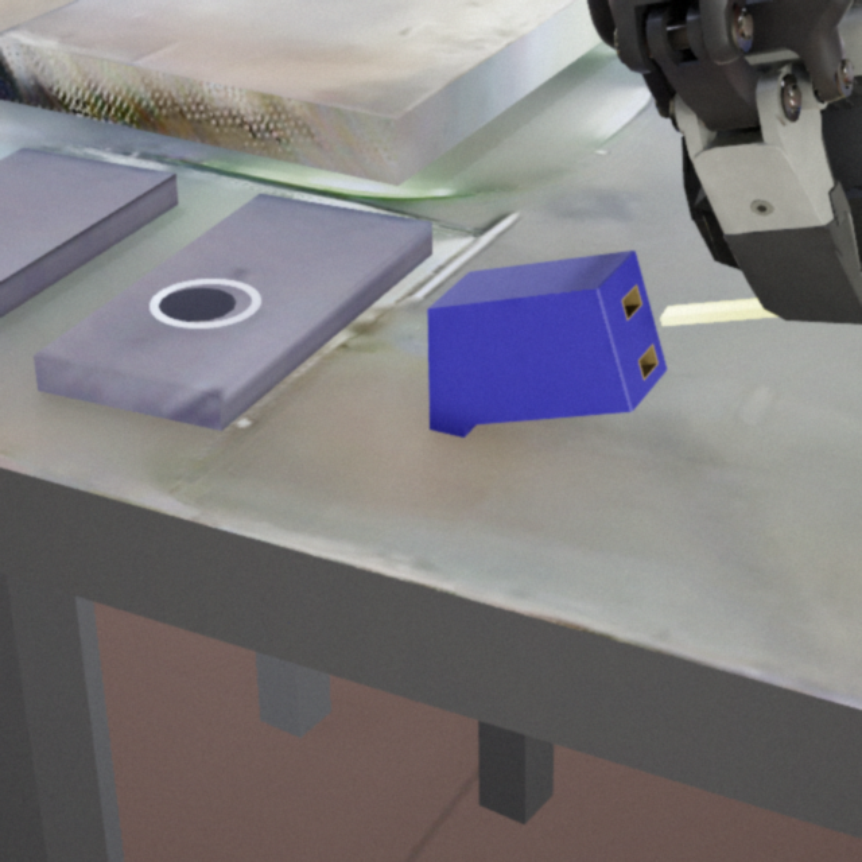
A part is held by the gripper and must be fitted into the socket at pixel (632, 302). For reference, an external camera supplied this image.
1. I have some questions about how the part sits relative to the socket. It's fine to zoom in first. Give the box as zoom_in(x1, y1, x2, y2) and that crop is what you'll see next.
zoom_in(580, 240, 760, 420)
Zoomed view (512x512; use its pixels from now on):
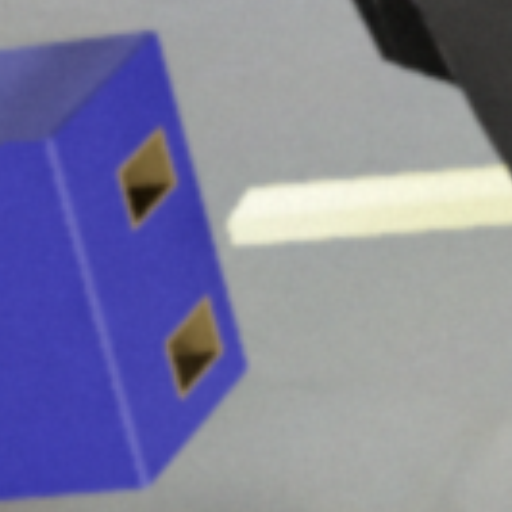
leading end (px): [242, 216]
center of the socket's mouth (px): [147, 177]
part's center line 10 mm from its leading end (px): [367, 206]
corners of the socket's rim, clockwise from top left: [159, 132], [173, 182], [135, 223], [121, 172]
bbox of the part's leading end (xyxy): [227, 187, 256, 245]
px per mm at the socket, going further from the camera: 5.9
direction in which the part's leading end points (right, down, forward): [-0.86, 0.05, 0.51]
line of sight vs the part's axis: 66 deg
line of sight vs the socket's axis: 65 deg
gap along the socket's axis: 2.5 mm
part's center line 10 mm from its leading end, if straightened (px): [366, 202]
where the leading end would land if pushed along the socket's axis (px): [211, 219]
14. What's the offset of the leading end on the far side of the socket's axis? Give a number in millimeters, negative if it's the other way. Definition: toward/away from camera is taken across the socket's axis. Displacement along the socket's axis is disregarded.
+10.3
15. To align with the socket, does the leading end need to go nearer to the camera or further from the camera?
nearer
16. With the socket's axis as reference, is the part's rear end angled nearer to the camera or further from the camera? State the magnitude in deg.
1 deg further
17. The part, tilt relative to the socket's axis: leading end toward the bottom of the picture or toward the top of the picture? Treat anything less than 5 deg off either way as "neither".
neither
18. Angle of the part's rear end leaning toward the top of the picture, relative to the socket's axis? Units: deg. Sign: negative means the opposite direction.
-1
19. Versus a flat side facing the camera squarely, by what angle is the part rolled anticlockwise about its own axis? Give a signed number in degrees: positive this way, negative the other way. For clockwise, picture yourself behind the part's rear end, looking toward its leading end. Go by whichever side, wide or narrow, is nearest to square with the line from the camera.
+27
